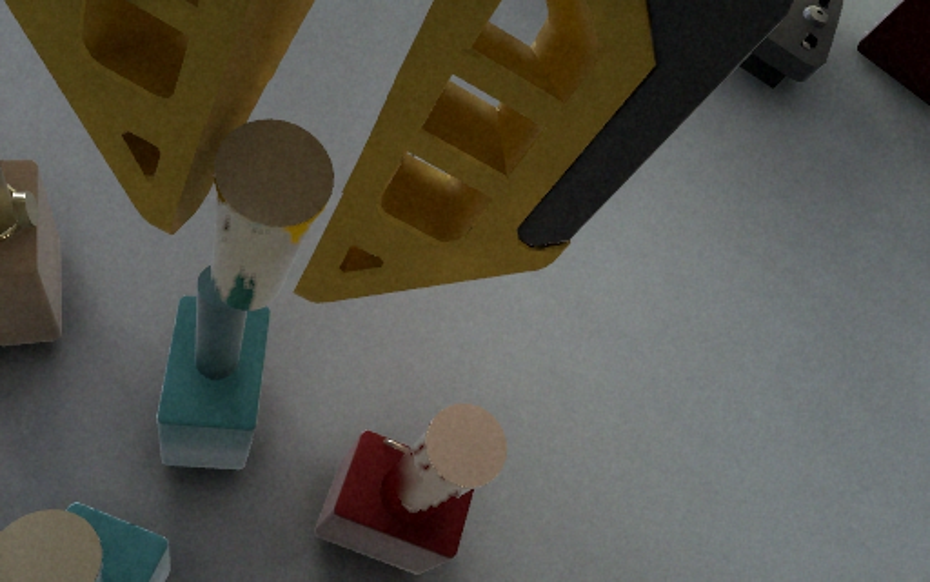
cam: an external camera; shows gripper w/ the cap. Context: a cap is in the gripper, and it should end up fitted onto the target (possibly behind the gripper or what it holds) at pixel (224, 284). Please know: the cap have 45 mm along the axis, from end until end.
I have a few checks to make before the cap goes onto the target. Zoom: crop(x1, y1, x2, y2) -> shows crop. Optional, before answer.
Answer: crop(120, 150, 310, 340)
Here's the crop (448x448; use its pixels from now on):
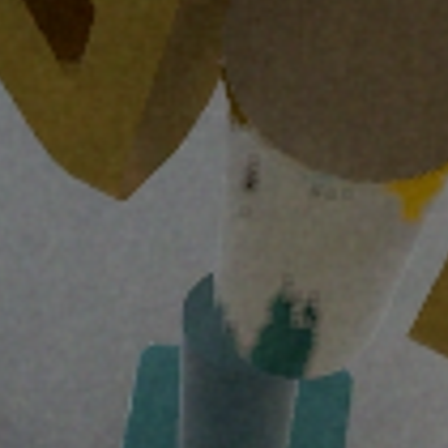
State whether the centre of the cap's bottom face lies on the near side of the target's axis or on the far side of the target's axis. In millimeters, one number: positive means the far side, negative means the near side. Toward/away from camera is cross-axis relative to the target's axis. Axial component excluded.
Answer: 0.6
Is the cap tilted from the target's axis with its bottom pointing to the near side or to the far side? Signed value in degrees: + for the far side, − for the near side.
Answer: 10
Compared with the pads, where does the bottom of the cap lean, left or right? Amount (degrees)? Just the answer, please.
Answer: 0°
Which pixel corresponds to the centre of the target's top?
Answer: (245, 318)
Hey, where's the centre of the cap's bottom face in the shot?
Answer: (299, 300)
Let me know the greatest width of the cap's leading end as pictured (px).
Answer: 170 px
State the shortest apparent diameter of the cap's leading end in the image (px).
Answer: 155 px
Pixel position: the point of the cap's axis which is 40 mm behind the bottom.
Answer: (356, 89)
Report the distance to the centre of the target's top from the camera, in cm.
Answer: 14.0 cm
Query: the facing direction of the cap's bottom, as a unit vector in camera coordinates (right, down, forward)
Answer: [-0.35, 0.28, 0.90]
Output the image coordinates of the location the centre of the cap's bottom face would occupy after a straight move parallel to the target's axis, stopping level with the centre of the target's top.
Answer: (297, 317)
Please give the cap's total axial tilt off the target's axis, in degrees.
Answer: 10°
